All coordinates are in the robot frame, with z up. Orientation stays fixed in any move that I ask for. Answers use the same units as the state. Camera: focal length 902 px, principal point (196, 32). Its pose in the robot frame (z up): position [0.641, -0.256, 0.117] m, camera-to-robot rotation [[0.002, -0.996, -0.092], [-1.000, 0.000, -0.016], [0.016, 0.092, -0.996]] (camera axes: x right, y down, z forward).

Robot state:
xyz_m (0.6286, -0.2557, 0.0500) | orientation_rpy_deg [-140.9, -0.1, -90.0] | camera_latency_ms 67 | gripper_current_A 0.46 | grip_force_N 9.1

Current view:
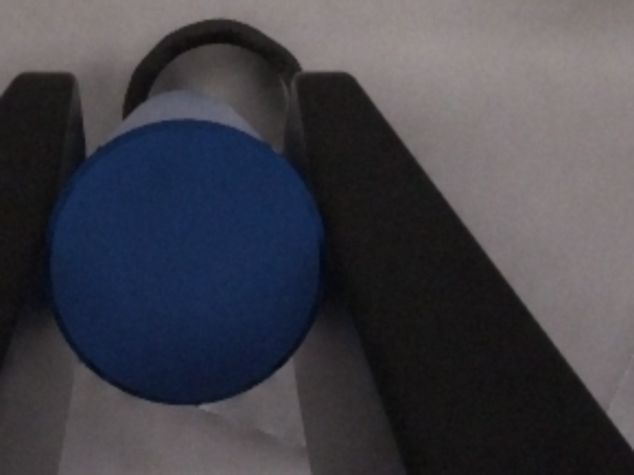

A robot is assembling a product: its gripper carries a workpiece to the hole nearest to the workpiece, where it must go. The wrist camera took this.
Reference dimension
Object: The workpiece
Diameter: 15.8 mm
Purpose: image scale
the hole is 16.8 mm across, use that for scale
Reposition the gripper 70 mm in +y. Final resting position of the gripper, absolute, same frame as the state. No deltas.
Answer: (0.6286, -0.1857, 0.0500)
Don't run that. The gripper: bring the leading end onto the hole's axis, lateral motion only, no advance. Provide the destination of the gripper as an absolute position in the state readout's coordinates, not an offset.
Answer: (0.6328, -0.2597, 0.0500)
